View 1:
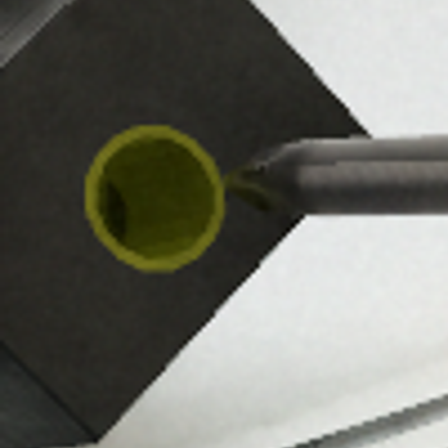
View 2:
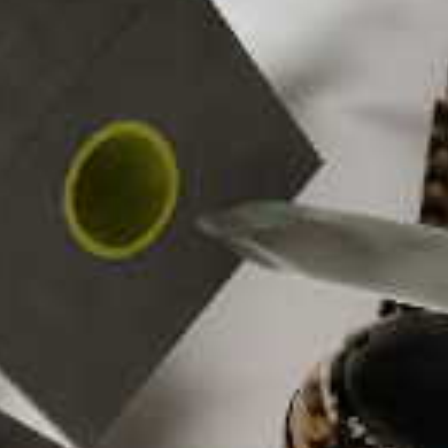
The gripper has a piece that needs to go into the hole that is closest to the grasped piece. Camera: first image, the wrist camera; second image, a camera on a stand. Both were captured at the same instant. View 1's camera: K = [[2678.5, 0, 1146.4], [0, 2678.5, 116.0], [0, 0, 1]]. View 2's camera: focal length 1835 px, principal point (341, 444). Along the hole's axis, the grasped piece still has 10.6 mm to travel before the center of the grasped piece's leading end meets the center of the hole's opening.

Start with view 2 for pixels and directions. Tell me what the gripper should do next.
Tilt the piece's tail end 6° toward the bottom of the picture, pivoting on its leading end. Then push it straight in.
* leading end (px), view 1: (223, 181)
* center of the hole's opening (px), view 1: (156, 197)
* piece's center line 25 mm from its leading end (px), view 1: (399, 176)
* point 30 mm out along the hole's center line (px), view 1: (361, 146)
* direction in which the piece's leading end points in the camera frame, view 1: [-0.72, 0.03, 0.69]
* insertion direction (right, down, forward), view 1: [-0.73, 0.14, 0.67]
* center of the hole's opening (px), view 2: (122, 190)
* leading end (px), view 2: (200, 220)
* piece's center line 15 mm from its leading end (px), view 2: (330, 247)
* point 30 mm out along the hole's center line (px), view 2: (366, 286)
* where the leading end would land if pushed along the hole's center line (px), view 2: (122, 190)
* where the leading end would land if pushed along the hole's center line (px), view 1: (155, 198)

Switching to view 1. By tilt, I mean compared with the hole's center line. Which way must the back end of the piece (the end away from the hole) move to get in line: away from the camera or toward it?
Away from the camera

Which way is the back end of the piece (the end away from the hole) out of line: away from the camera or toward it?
Toward it
